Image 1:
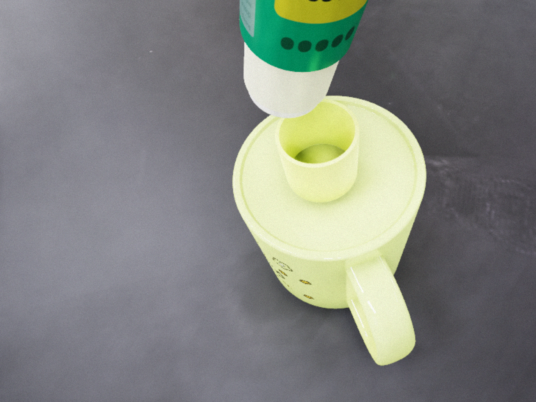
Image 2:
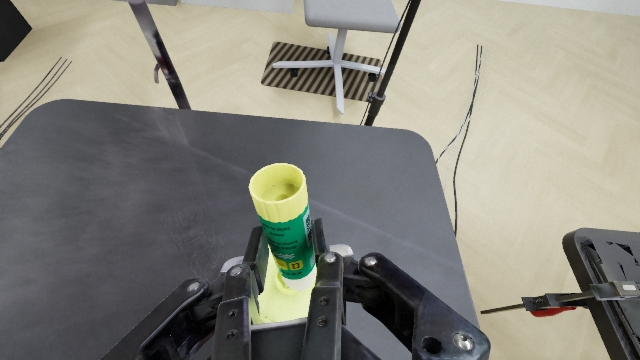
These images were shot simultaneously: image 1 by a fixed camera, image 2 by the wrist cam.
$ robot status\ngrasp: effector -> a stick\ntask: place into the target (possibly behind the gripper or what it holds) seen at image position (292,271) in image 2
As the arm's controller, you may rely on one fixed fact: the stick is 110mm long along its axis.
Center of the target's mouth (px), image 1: (316, 131)
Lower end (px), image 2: (299, 275)
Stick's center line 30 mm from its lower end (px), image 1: (299, 9)

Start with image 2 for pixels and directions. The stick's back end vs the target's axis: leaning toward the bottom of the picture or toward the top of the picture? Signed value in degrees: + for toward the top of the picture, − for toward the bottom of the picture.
13

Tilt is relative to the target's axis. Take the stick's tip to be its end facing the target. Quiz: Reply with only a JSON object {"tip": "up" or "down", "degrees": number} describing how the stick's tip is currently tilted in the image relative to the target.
{"tip": "down", "degrees": 13}

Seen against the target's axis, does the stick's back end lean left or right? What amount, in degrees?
Left, 10°

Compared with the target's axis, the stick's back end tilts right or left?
Left
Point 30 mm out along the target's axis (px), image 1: (308, 68)
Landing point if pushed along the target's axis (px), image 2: (298, 280)
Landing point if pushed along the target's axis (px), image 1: (292, 125)
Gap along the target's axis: 20.1 mm
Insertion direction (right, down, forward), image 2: [-0.12, 0.52, 0.85]
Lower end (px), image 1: (285, 86)
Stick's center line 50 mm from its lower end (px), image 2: (291, 242)
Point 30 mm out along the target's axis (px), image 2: (293, 262)
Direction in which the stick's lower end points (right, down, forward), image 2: [0.05, 0.71, 0.71]

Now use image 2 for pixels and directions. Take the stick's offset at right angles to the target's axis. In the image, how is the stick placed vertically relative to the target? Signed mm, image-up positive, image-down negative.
-7.7 mm

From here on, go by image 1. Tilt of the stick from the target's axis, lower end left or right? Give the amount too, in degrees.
Left, 15°

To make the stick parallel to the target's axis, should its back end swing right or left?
Left
